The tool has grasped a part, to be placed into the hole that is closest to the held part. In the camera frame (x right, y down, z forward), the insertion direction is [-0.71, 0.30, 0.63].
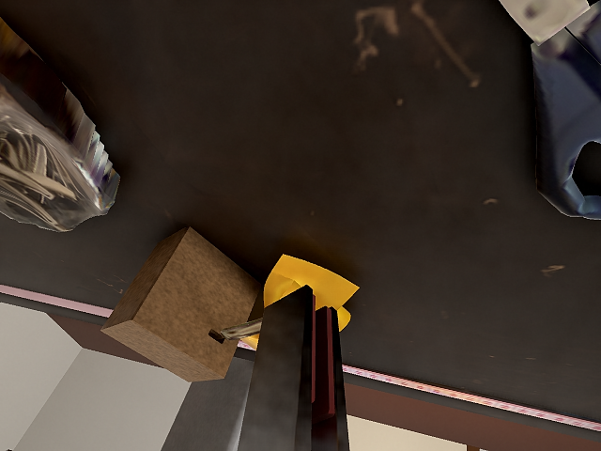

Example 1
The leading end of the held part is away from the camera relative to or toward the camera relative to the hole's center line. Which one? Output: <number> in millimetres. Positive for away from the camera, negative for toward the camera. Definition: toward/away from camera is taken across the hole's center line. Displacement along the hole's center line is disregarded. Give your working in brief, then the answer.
Leading end at (223, 335), hole at (216, 336)
Gap along the axis ≈ 3.0 mm
Pushed straight in, it lands at (219, 336)
Its miss has a component of 3.0 px away from the camera
Scale that way ≈ 1.8 px/mm
Offset = 3.0 / 1.8 = 1.7 mm
=> +1.7

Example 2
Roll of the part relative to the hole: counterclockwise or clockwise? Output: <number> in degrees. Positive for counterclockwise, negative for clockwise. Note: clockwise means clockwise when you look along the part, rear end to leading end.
-12

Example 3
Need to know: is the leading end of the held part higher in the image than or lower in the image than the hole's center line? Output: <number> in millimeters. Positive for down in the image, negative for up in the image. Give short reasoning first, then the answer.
Leading end at (223, 335), hole at (216, 336)
Gap along the axis ≈ 3.0 mm
Pushed straight in, it lands at (219, 336)
Its miss has a component of 0.7 px down in the image
Scale that way ≈ 2.2 px/mm
Offset = 0.7 / 2.2 = 0.3 mm
=> +0.3
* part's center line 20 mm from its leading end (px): (251, 329)
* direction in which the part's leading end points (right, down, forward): [-0.72, 0.31, 0.61]
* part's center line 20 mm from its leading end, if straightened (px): (250, 329)
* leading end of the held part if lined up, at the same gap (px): (220, 335)
